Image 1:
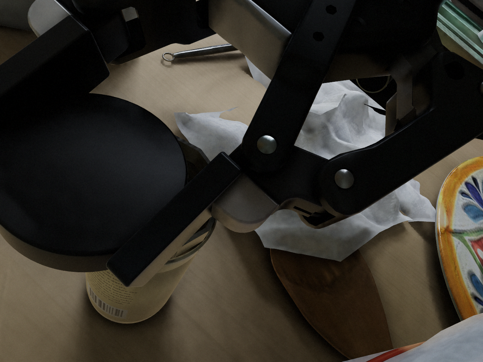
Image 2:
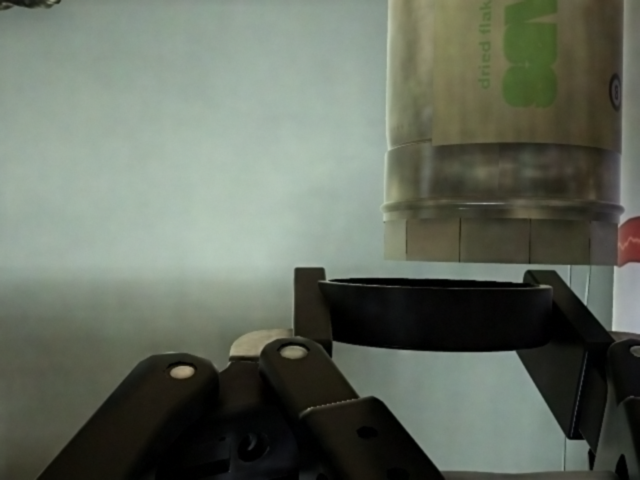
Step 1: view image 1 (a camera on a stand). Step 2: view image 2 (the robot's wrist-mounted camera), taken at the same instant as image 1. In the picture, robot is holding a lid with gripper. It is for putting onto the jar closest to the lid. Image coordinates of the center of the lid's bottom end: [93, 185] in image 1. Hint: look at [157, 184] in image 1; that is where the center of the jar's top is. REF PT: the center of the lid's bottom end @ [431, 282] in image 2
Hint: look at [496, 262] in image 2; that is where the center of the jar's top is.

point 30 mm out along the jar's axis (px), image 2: [494, 416]
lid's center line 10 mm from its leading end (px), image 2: [431, 328]
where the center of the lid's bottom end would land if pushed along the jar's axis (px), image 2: [432, 260]
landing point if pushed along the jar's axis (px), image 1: [93, 194]

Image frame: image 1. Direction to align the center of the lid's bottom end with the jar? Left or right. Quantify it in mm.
right, 18.0 mm

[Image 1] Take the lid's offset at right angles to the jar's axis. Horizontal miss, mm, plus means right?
-18.0 mm

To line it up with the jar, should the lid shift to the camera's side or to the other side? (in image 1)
the other side

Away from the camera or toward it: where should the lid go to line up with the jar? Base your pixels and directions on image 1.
Away from it

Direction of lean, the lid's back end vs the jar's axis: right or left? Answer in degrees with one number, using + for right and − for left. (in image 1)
0
